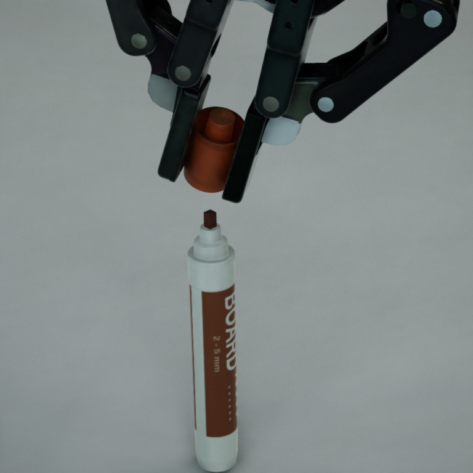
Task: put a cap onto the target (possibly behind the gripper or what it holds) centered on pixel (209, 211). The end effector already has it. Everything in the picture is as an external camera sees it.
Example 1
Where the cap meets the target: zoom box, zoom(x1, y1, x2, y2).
zoom(130, 60, 300, 230)
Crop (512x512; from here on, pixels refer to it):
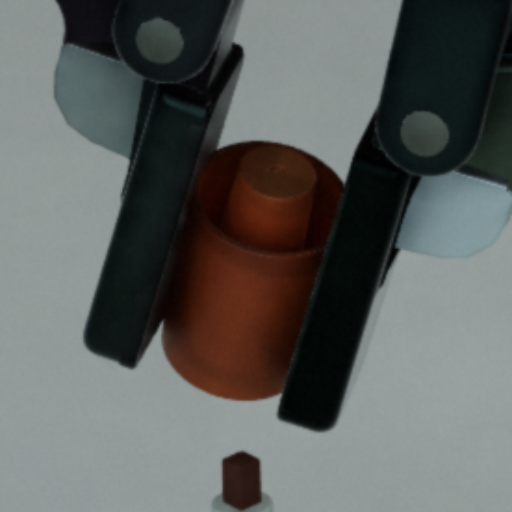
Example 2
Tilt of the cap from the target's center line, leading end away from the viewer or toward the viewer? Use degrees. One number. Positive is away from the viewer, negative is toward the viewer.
20.4
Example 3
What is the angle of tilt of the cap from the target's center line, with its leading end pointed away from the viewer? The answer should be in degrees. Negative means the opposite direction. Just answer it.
20.4
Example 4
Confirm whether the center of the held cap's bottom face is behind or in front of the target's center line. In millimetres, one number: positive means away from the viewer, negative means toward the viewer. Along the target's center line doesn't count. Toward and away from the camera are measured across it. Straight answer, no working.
0
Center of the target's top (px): [240, 458]
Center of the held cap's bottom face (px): [234, 347]
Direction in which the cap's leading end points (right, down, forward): [-0.18, 0.66, 0.73]
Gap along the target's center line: 15 mm
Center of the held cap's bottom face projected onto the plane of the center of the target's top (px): [237, 458]
